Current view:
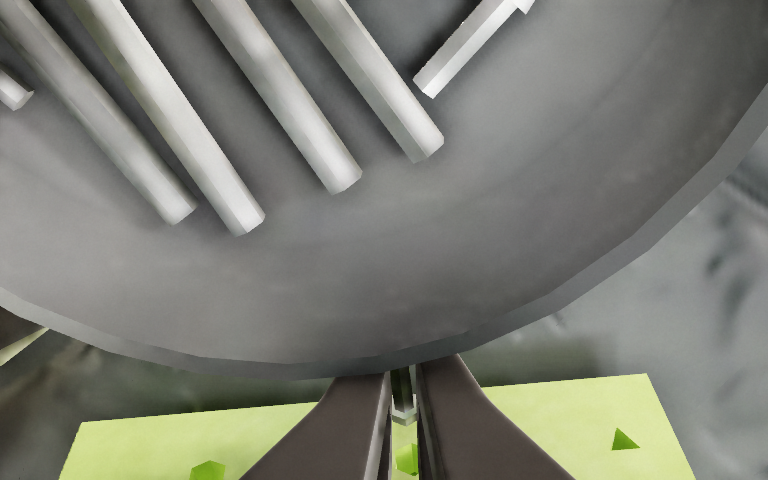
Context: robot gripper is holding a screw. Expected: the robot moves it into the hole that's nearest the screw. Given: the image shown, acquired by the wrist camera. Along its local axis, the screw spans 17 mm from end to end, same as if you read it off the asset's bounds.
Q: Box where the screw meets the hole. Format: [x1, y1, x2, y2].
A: [320, 290, 510, 480]
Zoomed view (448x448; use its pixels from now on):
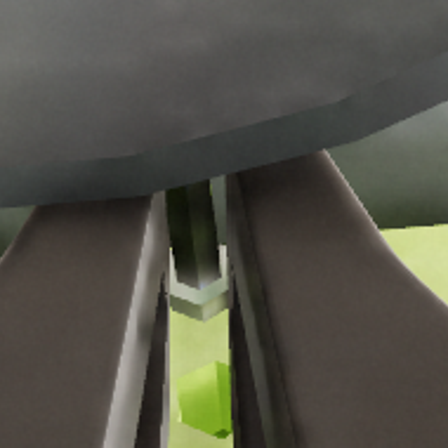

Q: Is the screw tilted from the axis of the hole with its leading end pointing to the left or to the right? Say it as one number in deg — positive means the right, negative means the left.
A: 1

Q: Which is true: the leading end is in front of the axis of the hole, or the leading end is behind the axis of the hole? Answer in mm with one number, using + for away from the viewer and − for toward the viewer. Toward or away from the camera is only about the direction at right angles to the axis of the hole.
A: 3

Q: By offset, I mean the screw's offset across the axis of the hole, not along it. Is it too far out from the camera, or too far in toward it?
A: Too far out from the camera, 3 mm.

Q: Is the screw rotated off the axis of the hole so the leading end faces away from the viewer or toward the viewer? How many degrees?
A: toward, 1°
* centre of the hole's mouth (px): [218, 399]
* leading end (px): [201, 293]
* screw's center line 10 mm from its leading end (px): [189, 209]
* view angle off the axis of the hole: 33°
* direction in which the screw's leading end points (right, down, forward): [0.11, 0.79, 0.60]
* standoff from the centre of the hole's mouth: 10 mm
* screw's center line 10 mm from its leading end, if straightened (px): [192, 210]
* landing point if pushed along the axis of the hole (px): [210, 367]
